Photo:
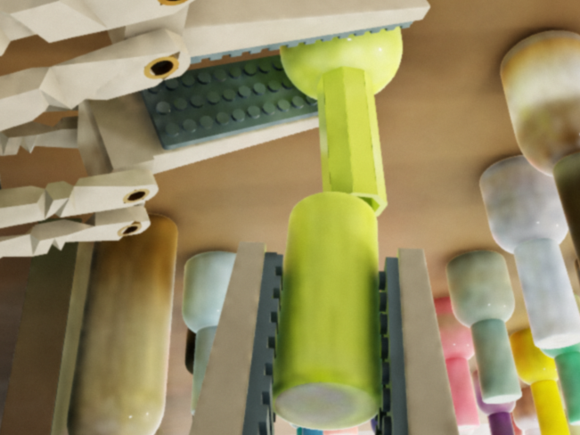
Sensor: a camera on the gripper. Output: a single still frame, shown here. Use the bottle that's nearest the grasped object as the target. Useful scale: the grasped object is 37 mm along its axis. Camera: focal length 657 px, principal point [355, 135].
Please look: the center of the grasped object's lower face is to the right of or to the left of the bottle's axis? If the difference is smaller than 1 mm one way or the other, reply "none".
left
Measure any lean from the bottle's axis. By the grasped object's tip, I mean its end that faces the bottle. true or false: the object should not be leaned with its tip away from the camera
true
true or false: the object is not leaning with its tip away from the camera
false
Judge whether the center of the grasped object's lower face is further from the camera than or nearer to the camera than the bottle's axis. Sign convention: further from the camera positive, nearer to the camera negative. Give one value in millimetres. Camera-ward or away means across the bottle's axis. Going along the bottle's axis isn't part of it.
-7
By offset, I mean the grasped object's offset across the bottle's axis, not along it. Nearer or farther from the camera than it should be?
nearer
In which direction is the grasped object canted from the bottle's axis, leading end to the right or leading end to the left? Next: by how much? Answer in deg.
right, 4.8°
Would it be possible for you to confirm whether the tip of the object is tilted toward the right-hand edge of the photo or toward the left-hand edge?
It is tilted toward the right-hand edge.
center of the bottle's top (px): [355, 207]
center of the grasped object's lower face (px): [333, 219]
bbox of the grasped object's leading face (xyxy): [289, 189, 377, 246]
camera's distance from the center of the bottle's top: 13.5 cm
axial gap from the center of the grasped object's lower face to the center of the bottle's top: 6 mm
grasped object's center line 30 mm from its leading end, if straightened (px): [345, 381]
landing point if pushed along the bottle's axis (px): [331, 192]
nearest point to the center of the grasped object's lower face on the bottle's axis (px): [358, 233]
